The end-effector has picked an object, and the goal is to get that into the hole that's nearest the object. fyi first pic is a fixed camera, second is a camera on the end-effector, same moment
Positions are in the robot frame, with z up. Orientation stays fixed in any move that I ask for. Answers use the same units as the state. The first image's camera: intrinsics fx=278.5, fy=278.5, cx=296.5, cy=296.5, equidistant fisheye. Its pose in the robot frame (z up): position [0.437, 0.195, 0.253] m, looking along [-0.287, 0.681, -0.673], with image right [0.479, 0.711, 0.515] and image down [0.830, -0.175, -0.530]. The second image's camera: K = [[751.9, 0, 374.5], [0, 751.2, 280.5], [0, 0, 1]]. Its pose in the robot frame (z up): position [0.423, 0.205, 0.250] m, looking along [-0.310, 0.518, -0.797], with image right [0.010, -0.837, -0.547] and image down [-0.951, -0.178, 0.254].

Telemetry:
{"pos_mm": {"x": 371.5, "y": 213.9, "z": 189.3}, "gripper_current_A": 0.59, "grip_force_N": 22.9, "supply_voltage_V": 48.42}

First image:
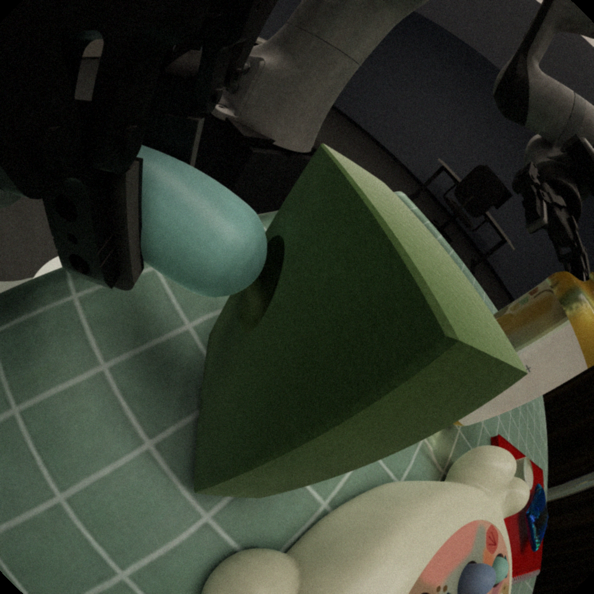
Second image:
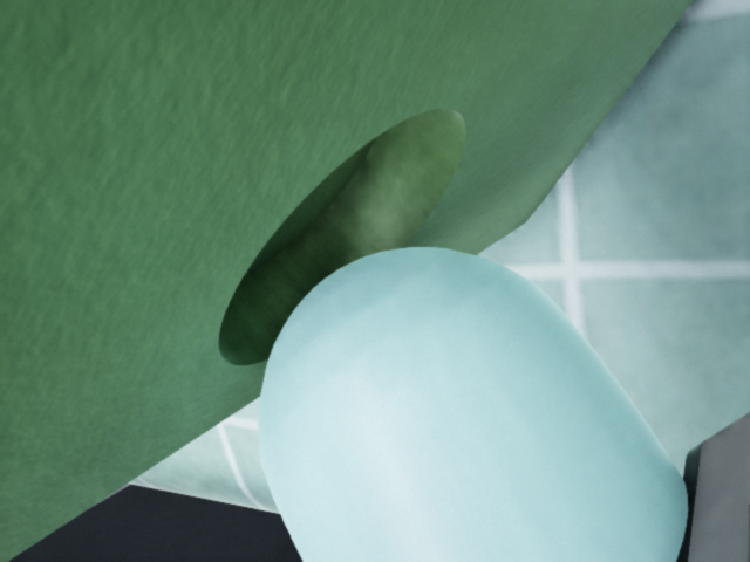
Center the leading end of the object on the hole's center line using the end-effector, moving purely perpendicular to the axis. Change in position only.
{"x": 3.3, "y": -2.3, "z": 0.7}
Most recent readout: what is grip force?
22.9 N
